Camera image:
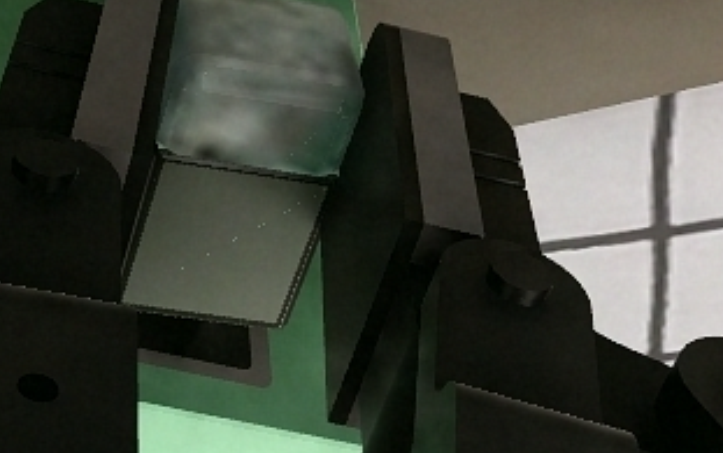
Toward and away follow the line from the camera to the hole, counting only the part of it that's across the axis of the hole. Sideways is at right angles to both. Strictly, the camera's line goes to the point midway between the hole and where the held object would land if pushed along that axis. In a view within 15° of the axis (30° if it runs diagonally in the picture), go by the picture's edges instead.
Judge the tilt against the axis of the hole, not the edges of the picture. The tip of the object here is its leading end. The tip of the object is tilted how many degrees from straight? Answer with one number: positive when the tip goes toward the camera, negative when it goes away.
+3.7°

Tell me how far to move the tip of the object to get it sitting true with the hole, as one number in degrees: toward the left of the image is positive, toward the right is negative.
8.5°

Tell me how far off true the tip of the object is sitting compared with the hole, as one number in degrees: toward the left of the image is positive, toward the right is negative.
-8.5°

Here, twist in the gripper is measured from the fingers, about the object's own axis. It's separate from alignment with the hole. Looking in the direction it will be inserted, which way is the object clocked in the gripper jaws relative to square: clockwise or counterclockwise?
Counterclockwise

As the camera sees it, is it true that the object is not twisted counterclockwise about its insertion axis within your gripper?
No

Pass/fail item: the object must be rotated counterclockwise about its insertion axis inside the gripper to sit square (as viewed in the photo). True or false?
False

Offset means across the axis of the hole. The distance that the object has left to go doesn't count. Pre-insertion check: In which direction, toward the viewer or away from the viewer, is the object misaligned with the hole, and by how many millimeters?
Toward the viewer, 1 mm

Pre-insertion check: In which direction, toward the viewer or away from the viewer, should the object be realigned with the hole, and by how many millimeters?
Away from the viewer, 1 mm

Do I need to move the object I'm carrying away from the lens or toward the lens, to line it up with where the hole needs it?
I need to move it away from the lens.

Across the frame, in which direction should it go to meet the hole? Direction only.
left

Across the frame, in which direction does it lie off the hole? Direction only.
right
